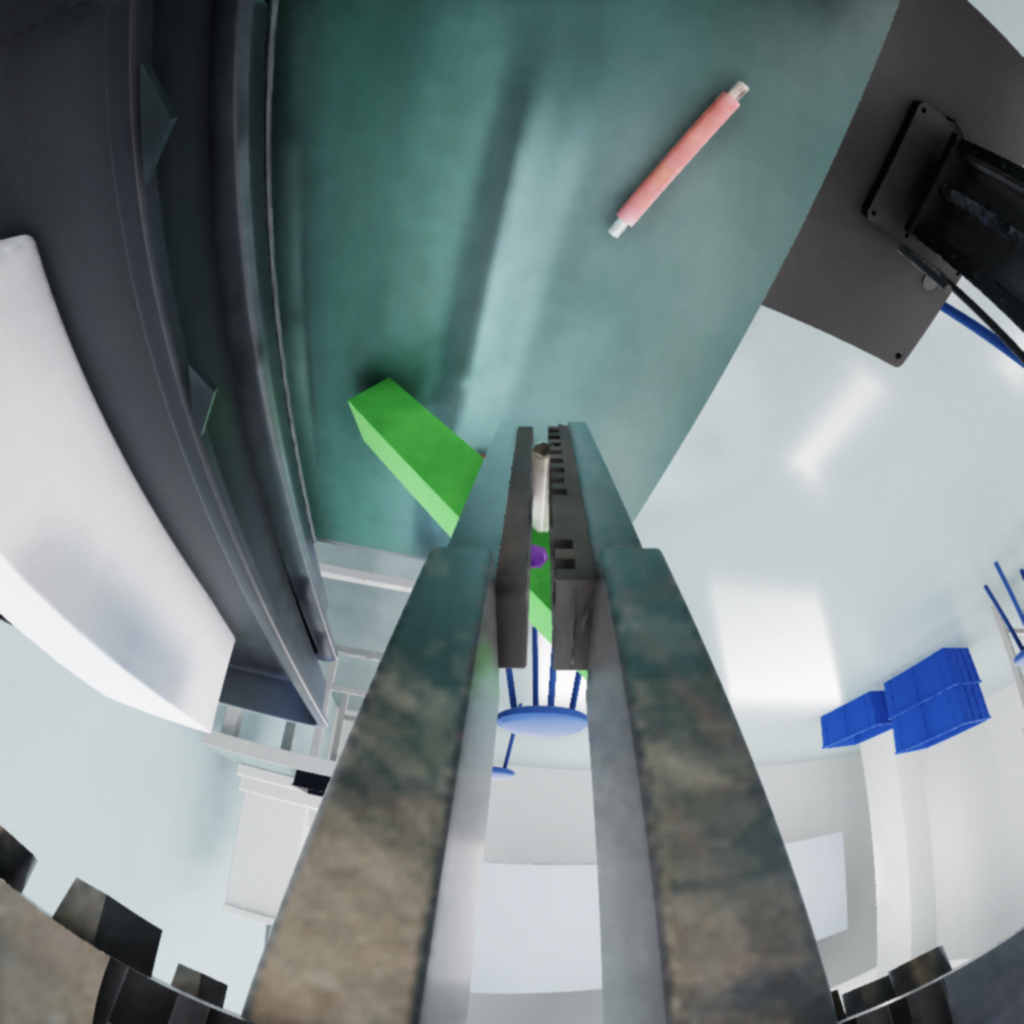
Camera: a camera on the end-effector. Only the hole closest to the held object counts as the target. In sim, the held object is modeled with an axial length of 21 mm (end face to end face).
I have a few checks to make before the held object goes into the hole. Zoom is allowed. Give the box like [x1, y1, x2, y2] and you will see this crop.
[480, 390, 690, 600]
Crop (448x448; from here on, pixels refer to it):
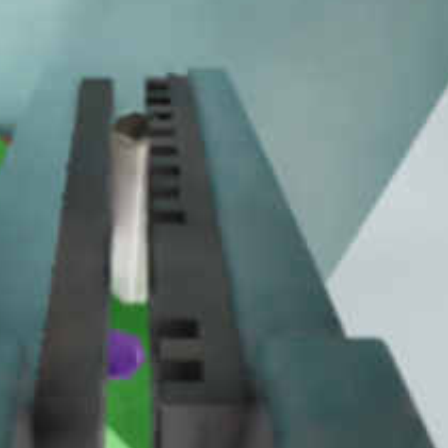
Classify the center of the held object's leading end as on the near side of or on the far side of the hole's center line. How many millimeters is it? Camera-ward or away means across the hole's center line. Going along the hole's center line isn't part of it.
Far side, 3.5 mm
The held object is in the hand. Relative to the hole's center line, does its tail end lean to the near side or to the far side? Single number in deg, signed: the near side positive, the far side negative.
1
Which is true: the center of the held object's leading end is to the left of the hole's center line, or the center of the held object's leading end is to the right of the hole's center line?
Right
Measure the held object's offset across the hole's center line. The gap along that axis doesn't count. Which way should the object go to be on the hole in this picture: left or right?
left
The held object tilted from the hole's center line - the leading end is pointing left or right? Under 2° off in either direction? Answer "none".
Left
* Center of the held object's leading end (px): (132, 287)
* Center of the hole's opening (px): (114, 355)
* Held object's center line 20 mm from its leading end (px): (135, 136)
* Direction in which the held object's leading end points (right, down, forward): [0.04, 0.62, 0.78]
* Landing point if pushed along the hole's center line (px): (136, 323)
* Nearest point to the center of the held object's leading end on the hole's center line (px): (110, 319)
